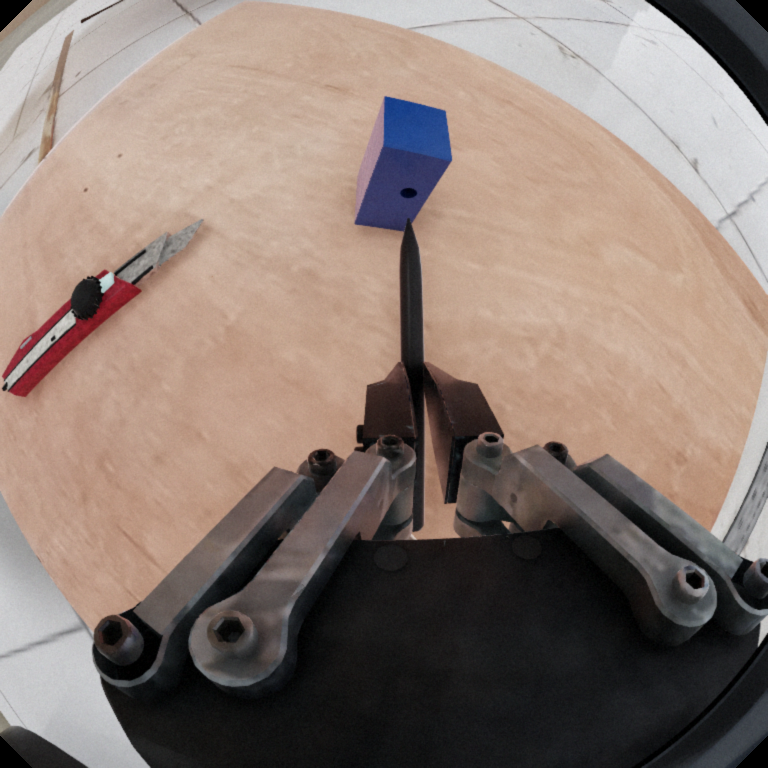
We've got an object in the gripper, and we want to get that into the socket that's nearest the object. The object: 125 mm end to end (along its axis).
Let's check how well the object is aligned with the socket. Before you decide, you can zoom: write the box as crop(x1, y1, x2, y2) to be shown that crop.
crop(330, 160, 470, 300)
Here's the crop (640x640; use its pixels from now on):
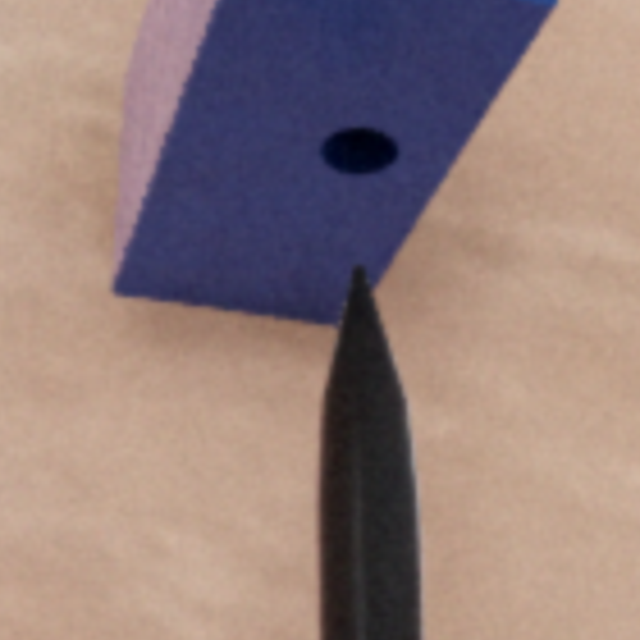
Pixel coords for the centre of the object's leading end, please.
(359, 267)
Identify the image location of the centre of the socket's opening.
(359, 151)
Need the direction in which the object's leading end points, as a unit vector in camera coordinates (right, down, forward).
[-0.01, -1.00, 0.03]
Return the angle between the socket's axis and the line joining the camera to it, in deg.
51.2 degrees
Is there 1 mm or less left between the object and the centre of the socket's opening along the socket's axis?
no
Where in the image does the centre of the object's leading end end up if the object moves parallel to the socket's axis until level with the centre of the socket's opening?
(356, 140)
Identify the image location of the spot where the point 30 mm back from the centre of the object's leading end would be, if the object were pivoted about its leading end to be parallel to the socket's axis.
(363, 561)
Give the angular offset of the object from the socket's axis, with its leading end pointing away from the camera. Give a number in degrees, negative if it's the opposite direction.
-6.8
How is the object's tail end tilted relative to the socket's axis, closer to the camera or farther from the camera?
farther
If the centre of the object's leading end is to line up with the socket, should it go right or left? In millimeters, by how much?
right, 0.2 mm
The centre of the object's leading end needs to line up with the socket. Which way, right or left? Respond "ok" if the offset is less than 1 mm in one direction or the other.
ok
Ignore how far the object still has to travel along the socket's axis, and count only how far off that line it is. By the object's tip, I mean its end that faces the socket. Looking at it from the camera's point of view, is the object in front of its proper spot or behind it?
front
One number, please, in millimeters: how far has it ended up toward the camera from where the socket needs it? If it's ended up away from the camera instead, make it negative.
+1.8 mm
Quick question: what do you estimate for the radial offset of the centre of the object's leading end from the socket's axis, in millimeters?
1.8 mm
